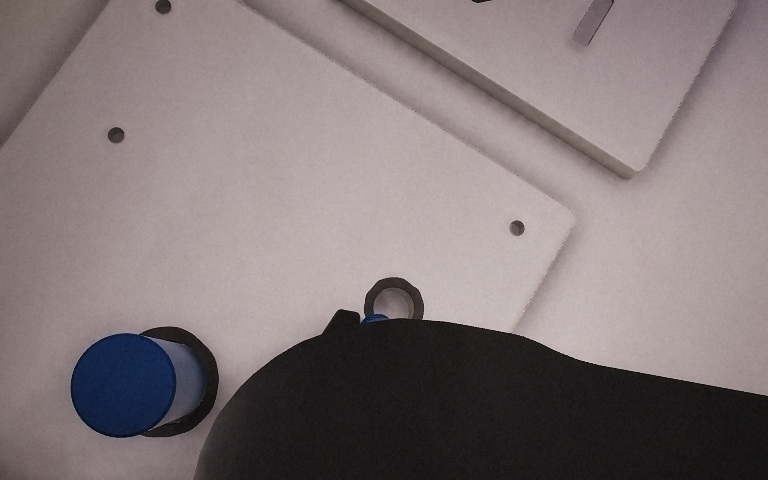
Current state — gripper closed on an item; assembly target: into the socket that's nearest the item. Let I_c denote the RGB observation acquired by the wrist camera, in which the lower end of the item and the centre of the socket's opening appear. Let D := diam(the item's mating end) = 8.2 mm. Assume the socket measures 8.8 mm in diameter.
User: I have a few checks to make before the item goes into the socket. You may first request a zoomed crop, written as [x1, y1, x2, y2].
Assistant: [280, 260, 460, 440]
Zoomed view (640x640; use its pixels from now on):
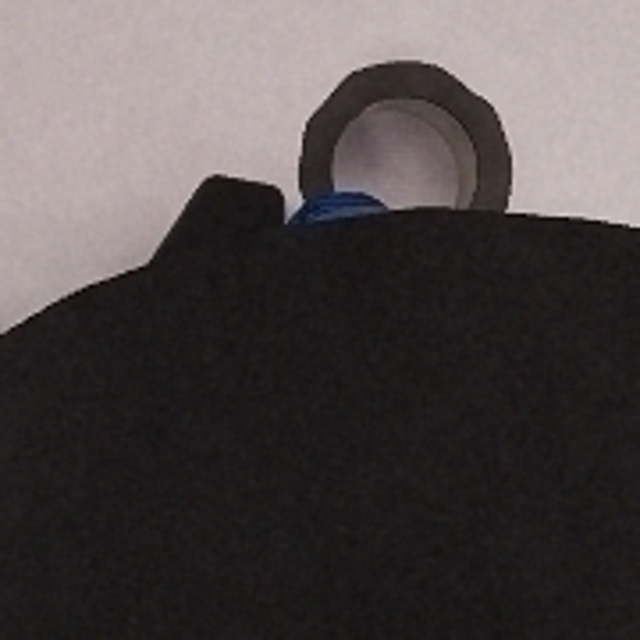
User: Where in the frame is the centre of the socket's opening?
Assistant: (406, 170)
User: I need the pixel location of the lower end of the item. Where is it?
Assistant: (343, 260)
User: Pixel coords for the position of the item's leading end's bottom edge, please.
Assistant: (342, 331)
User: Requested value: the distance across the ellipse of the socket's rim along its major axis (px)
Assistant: 150
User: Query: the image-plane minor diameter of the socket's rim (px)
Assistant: 146
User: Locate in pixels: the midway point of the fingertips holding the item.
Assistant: (353, 280)
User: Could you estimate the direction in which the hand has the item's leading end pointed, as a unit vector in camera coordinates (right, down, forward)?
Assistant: [-0.07, -0.06, 1.00]
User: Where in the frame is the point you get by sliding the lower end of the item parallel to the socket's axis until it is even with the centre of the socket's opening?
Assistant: (340, 261)
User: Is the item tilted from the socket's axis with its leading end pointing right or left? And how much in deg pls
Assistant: Hard to tell from this view: somewhere between 16° left and 28° right. I'd look again from closer, or from another side.
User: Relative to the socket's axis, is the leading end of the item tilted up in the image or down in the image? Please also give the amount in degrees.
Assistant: Unclear from this view: probably between 45° up and 1° up. A closer look or another angle would help.
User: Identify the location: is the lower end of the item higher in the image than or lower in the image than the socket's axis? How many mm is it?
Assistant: 5 mm lower
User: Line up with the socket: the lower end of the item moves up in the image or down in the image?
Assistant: Up
